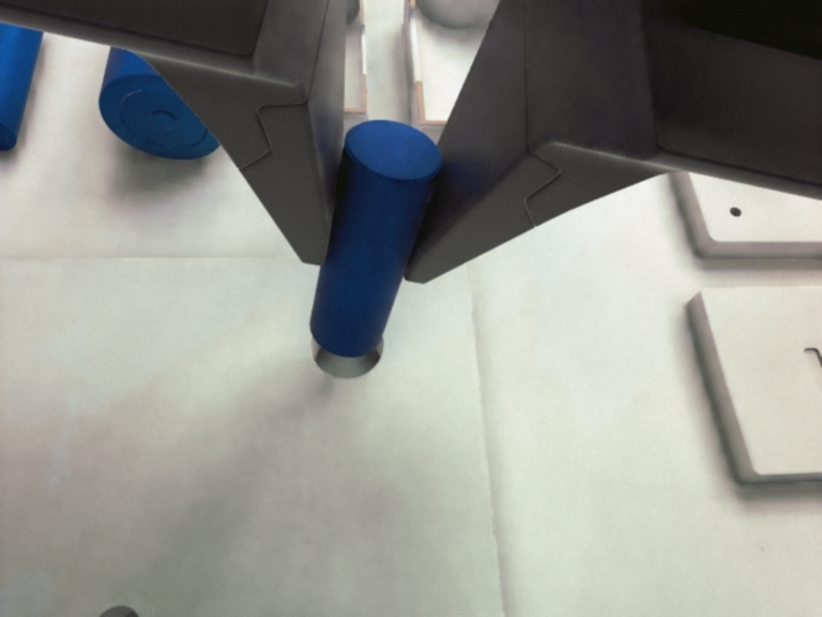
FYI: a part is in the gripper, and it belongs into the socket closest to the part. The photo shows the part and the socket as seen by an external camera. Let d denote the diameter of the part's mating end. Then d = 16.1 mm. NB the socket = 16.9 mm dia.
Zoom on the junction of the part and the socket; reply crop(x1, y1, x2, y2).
crop(150, 190, 520, 560)
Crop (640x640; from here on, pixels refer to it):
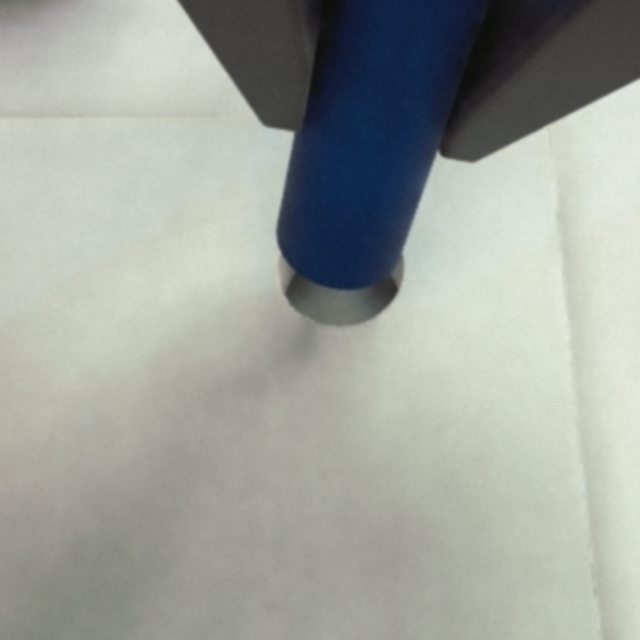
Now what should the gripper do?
Swing the part's tail end 10.0° to the left and 10.9° toward the viewer, pivoting on its bottom. Shift the part 1.8 mm away from the viewer. Then guide it straight in.
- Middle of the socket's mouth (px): (341, 267)
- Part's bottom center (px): (339, 240)
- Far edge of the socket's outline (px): (339, 210)
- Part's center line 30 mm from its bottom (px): (383, 74)
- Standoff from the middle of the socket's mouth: 12.7 mm
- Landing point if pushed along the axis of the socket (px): (340, 279)
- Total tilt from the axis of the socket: 14.7°
